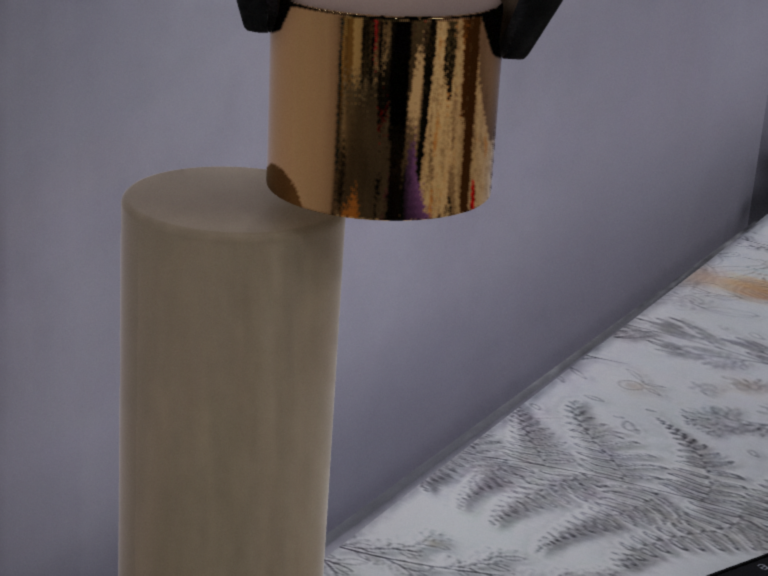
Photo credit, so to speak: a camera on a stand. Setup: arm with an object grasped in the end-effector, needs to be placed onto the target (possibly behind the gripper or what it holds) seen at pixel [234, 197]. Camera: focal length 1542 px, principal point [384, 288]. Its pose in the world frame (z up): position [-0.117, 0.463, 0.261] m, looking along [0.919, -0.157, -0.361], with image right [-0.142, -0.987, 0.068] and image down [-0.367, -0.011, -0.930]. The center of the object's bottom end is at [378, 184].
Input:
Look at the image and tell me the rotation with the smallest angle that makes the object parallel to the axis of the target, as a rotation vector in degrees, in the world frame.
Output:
[1, 0, 0]

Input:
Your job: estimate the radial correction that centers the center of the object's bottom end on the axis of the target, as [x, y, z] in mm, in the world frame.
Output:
[6.4, 26.8, 0.0]

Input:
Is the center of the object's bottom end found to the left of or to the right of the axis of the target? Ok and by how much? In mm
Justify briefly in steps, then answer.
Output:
Lower end at [378, 184], target at [234, 197]
Gap along the axis ≈ 5.2 mm
Pushed straight on, it lands at [377, 210]
Its miss has a component of 143.1 px to the right
Scale that way ≈ 5.23 px/mm
Offset = 143.1 / 5.23 = 27.4 mm
Answer: Right, 27.4 mm

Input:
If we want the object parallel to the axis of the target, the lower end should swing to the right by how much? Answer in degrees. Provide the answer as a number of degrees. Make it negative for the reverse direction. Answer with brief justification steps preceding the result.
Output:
Lower end at [378, 184]
30 mm back along its center line: [386, 28]
If it were straight, that would be at [389, 28]
The difference has a component of 3.0 px to the left
At about 5.46 px/mm, that's 3.0 / 5.46 = 0.5 mm
Its tail end leans asin(0.5 / 30) = 1° that way, so its lower end points to the right
Answer: -1

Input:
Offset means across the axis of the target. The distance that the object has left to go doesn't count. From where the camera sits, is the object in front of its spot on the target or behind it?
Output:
in front

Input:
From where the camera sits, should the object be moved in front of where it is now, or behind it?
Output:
behind

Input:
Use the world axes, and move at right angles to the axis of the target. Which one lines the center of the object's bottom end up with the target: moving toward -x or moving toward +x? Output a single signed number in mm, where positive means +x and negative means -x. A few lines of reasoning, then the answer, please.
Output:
Move to the right ≈ -27.4 mm, along [-0.11, -0.99, 0.00]
Move further from the camera ≈ 3.4 mm, along [0.99, -0.11, 0.00]
x: -27.4 × -0.11 + 3.4 × 0.99 = 6.4 mm
Answer: 6.4

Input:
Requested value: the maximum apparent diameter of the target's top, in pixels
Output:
222 px

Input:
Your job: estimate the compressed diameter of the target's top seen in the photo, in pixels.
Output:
69 px

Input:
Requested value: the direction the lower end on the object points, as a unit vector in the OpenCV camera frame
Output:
[-0.05, 0.93, 0.36]
